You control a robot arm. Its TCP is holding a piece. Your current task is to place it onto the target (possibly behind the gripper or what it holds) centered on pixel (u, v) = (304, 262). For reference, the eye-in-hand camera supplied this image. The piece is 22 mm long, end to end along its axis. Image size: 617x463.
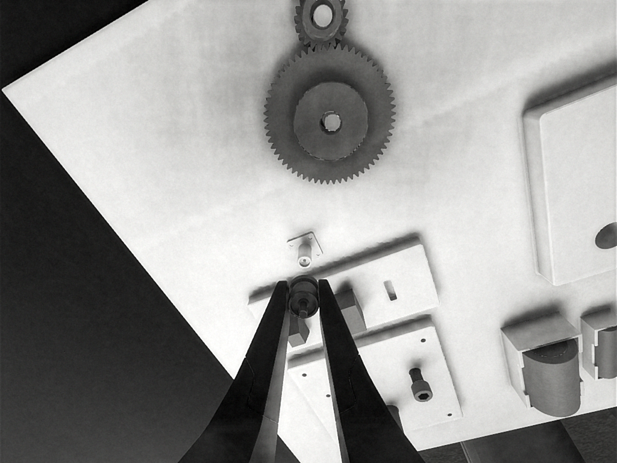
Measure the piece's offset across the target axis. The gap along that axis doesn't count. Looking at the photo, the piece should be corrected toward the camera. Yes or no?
No
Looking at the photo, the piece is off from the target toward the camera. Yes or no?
Yes
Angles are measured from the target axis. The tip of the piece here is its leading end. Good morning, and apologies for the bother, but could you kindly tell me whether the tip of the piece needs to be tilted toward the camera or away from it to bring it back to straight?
Toward
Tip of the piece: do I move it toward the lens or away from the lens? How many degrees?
Toward the lens, 9.3°
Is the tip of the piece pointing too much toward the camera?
No
